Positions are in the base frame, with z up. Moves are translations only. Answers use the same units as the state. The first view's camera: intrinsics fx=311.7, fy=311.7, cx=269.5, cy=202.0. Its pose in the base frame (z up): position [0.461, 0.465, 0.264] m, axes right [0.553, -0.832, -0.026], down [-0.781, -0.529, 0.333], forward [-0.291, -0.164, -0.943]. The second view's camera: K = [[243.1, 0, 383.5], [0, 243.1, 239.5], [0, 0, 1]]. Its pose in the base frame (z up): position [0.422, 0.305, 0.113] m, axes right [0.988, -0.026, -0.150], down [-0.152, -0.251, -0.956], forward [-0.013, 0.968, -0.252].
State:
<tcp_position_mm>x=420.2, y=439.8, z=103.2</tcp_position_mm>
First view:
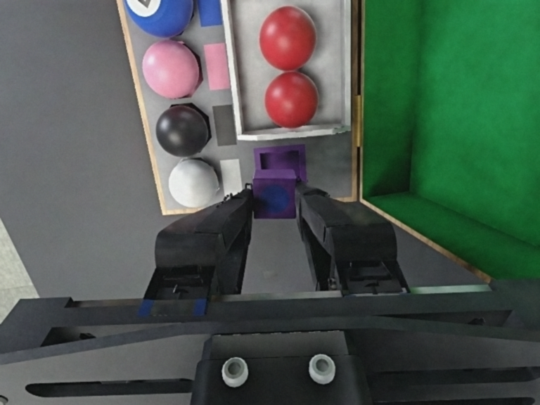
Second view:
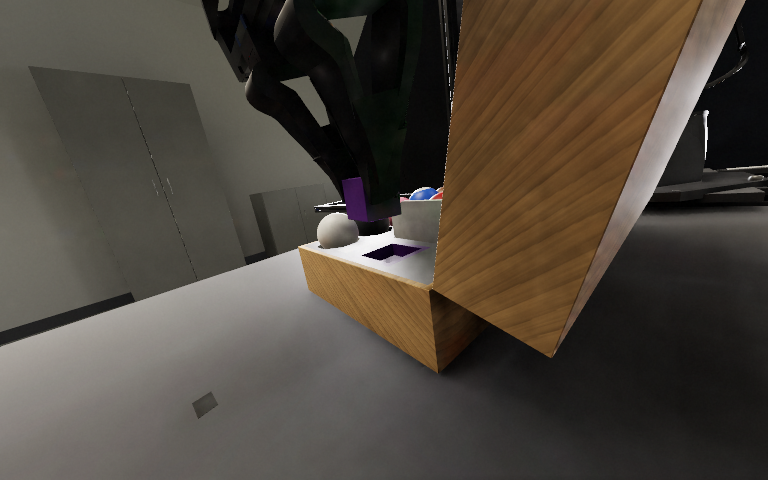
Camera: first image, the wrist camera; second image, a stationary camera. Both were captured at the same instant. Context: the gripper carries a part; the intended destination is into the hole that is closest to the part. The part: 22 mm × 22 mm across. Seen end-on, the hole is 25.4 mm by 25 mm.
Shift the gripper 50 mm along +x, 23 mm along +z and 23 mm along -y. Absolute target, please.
x=470.2, y=416.8, z=126.2
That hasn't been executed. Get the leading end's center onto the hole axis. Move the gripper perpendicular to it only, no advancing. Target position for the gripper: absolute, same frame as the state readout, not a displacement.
x=426.1, y=439.2, z=103.2
